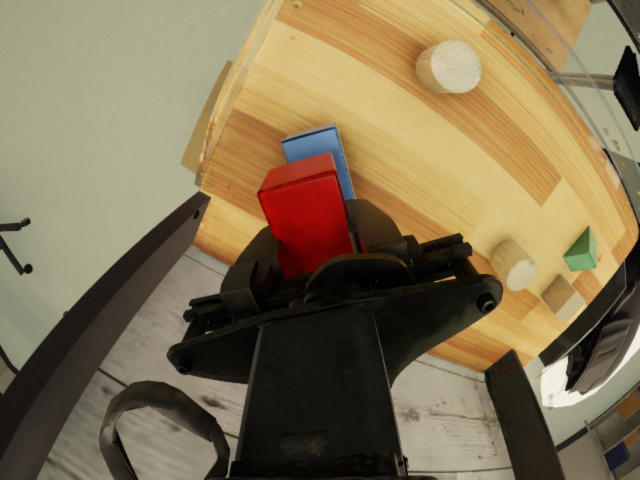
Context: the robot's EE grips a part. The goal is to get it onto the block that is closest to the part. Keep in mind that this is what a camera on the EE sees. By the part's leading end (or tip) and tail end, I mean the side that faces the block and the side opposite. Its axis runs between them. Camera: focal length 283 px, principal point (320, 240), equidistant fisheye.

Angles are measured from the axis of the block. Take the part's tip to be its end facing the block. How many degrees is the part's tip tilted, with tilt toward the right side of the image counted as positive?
-5°

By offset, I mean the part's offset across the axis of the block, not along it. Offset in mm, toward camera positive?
-9.3 mm

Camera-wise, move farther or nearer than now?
Nearer

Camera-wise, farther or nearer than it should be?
Farther
